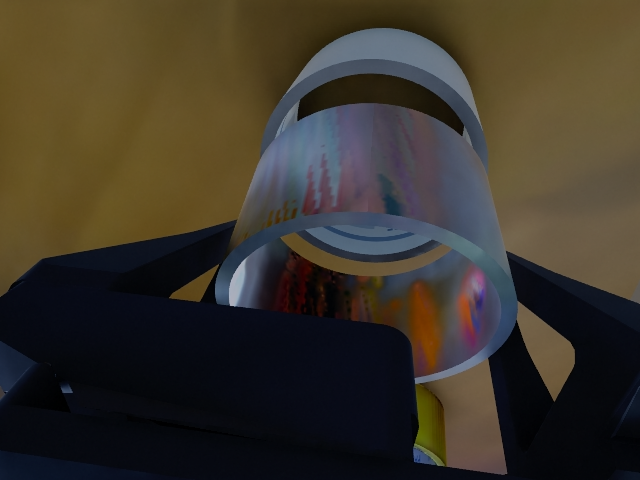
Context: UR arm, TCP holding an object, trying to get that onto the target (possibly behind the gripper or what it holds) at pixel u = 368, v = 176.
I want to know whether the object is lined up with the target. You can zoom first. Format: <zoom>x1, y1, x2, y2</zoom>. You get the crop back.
<zoom>200, 30, 580, 410</zoom>
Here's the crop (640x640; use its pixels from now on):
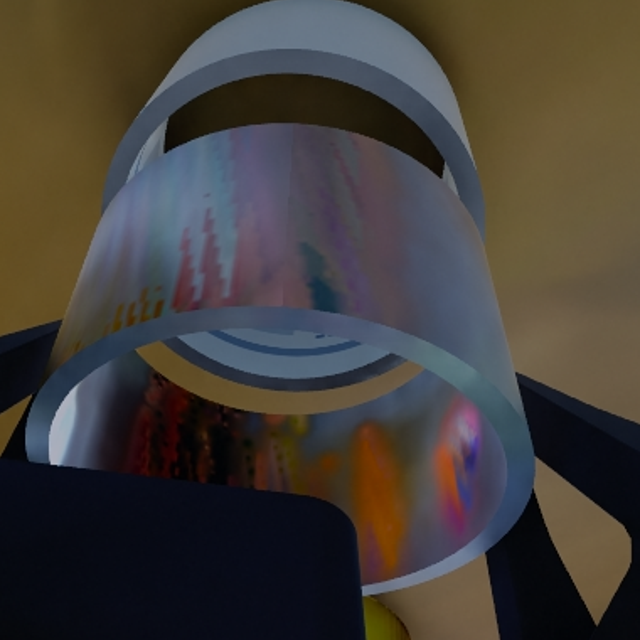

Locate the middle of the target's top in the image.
(284, 247)

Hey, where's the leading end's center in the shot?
(280, 303)

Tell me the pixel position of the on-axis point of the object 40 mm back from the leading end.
(270, 454)

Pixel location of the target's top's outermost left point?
(99, 216)

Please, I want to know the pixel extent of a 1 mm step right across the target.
4.5

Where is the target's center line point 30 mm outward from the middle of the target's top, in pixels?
(269, 323)

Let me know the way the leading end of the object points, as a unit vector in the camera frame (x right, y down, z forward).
[0.12, -0.72, 0.68]

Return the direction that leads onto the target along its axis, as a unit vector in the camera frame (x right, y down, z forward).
[0.18, -0.60, 0.78]

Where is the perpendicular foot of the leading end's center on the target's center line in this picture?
(278, 278)

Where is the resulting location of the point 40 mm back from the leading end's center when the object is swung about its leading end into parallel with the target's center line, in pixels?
(258, 430)

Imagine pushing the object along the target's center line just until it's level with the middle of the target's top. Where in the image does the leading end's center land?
(286, 271)

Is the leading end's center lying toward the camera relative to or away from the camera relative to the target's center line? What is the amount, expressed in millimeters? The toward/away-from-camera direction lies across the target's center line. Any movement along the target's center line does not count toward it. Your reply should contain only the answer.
Away, 6 mm

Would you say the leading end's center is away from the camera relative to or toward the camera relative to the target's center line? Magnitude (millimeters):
Away, 6 mm

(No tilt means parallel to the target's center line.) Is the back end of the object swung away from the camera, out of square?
Yes

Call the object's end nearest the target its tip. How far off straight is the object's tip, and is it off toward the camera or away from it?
8°, toward the camera

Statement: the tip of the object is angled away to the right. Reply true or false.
false

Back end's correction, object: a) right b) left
b
